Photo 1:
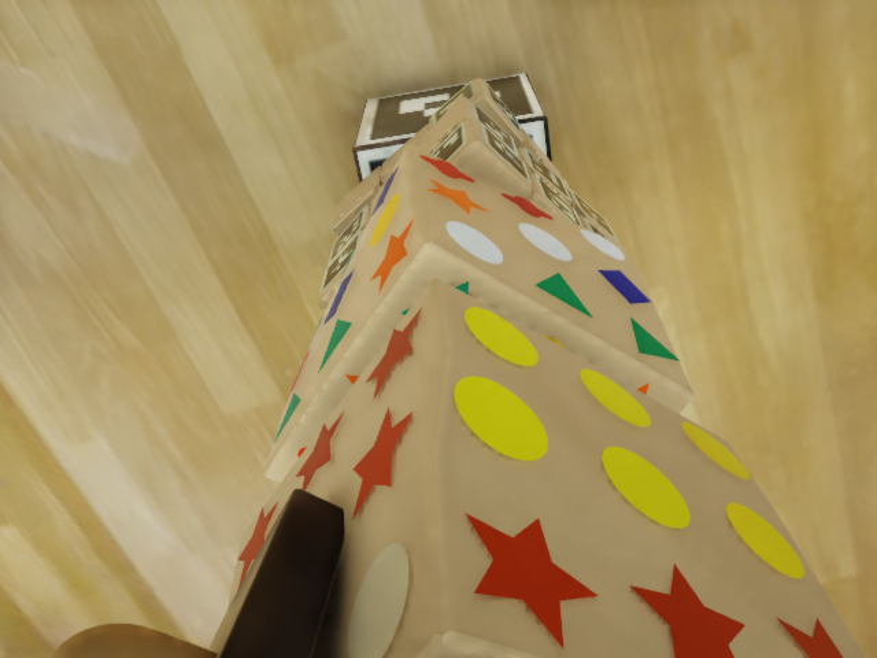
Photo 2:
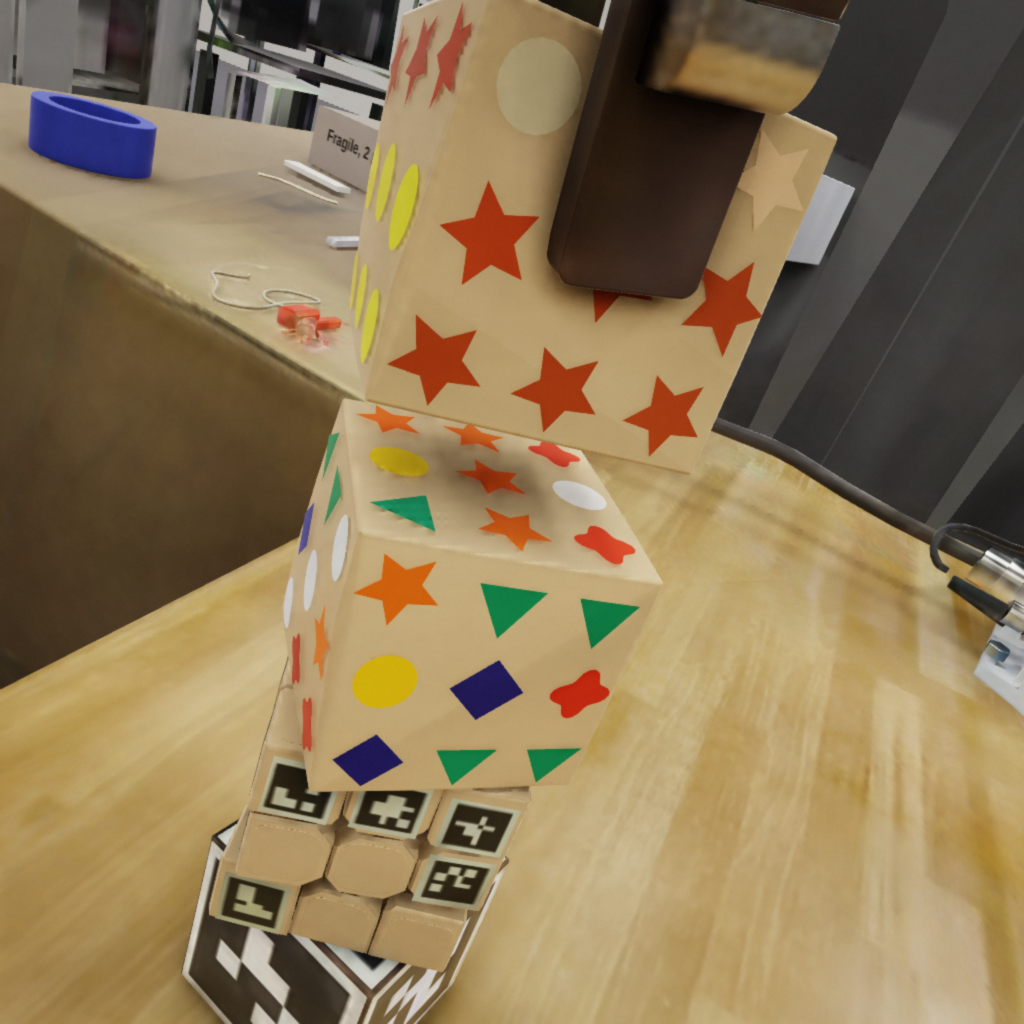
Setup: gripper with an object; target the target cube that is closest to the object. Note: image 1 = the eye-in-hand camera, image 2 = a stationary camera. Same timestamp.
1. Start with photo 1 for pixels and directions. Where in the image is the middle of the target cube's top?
(473, 441)
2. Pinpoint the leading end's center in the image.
(482, 486)
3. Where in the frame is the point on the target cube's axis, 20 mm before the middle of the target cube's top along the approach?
(479, 517)
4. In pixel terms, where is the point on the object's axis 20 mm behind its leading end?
(499, 587)
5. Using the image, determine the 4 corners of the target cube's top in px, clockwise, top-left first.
(423, 240), (698, 400), (512, 597), (260, 480)
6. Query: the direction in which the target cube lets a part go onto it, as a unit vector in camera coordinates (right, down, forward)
[-0.01, -0.49, 0.87]
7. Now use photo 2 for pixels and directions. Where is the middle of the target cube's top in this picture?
(492, 477)
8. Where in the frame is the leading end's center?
(501, 391)
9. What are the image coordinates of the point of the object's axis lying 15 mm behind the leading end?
(526, 312)
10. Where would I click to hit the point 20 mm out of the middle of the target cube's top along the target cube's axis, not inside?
(524, 386)
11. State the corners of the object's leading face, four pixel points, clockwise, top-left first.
(344, 317), (591, 381), (692, 480), (362, 406)
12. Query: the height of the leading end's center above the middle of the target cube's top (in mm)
18.9
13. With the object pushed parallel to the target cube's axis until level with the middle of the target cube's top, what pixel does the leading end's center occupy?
(471, 479)
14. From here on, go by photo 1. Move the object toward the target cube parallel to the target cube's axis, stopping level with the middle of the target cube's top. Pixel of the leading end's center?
(476, 416)
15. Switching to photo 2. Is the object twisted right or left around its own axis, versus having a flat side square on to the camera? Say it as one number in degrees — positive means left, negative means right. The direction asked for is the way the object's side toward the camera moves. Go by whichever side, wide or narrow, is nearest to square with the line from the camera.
-16.9
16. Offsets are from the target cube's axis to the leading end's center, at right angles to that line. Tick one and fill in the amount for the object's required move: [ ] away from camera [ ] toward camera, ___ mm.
Away from camera, 4.0 mm
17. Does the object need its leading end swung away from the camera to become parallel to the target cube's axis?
yes
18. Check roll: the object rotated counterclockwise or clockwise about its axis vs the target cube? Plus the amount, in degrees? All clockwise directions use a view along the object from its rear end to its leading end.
1.1° clockwise
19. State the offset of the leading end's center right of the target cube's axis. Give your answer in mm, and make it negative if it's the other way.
-3.7
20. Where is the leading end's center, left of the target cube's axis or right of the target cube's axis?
left
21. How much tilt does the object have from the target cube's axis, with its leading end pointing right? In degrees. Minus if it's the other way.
1.0
